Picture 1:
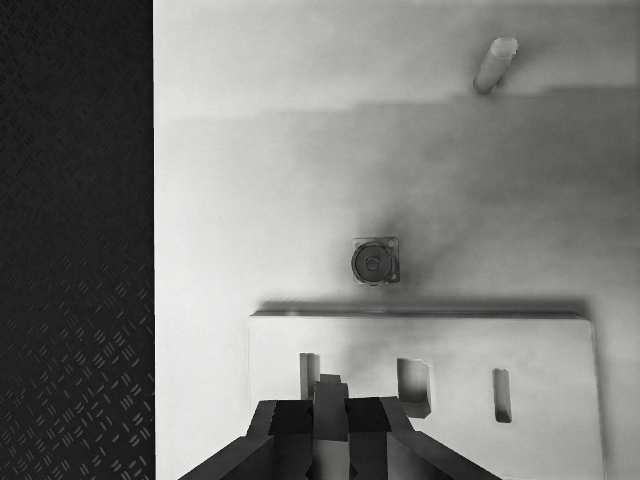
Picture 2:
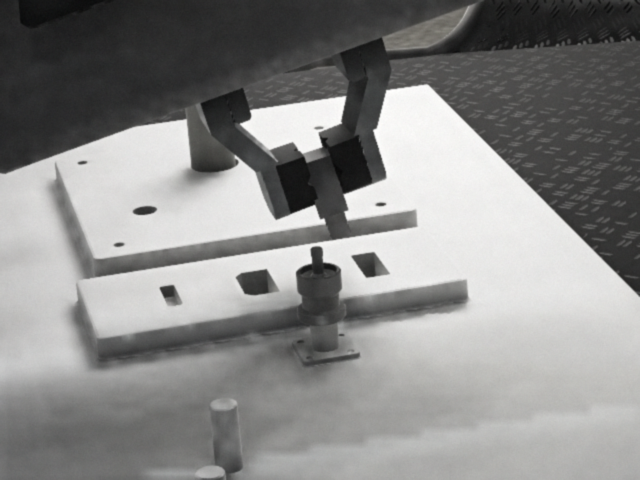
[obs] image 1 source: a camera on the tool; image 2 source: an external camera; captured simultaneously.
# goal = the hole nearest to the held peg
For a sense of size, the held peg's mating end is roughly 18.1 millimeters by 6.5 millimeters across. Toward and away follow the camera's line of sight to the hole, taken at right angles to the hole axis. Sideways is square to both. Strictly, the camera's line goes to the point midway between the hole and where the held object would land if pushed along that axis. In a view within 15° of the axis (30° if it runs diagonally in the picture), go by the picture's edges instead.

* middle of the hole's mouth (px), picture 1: (310, 381)
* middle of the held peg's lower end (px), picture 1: (328, 402)
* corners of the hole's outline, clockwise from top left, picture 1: (299, 353), (319, 353), (321, 410), (301, 408)
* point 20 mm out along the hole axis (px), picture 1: (294, 409)
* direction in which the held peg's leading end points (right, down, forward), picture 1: [0.00, 0.03, 1.00]
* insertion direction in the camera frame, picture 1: [0.22, 0.04, 0.97]
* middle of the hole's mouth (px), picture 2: (370, 264)
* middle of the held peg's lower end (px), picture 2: (337, 227)
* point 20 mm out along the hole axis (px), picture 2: (365, 206)
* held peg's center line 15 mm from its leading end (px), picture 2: (324, 185)
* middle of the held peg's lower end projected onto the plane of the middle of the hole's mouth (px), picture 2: (341, 268)
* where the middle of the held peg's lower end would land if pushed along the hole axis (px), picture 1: (335, 383)
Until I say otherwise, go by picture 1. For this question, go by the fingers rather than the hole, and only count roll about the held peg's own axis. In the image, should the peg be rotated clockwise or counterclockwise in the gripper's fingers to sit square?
counterclockwise
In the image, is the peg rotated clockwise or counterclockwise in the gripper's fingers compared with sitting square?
clockwise
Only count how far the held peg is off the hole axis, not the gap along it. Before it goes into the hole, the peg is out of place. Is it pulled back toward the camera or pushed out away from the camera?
Pulled back
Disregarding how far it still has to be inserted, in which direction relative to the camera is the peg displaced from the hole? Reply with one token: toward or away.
toward
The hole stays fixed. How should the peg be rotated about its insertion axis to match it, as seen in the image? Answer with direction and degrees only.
counterclockwise 6 degrees
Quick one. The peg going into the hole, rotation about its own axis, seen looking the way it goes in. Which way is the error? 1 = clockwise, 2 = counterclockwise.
1
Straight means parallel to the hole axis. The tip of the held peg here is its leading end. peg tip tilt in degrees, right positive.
-11
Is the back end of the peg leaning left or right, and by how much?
Right, 11°
